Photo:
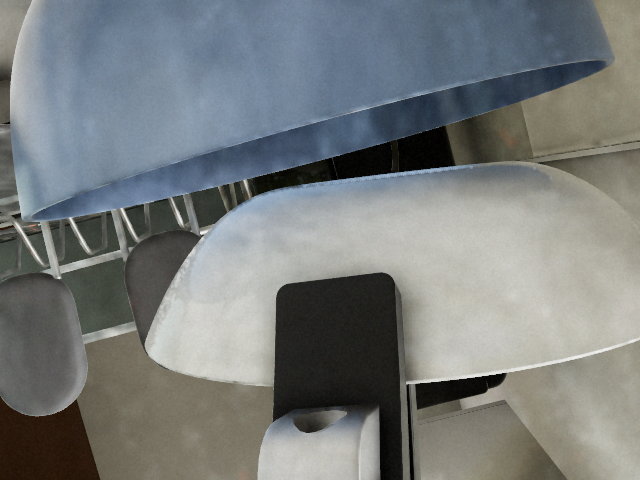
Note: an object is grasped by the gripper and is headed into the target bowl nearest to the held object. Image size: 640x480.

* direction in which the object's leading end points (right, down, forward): [-0.12, -0.99, -0.10]
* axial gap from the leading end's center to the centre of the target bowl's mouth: 13 mm
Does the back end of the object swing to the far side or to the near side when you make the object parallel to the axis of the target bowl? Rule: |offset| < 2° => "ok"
ok
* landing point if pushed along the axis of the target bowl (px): (379, 124)
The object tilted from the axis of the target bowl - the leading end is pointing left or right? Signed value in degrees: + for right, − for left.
8
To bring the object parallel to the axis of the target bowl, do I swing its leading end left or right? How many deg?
left, 8°
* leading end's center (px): (391, 174)
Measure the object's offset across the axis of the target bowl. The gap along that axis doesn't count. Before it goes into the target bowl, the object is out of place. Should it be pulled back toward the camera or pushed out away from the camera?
Pushed out
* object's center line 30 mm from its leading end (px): (403, 286)
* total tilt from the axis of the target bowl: 8°
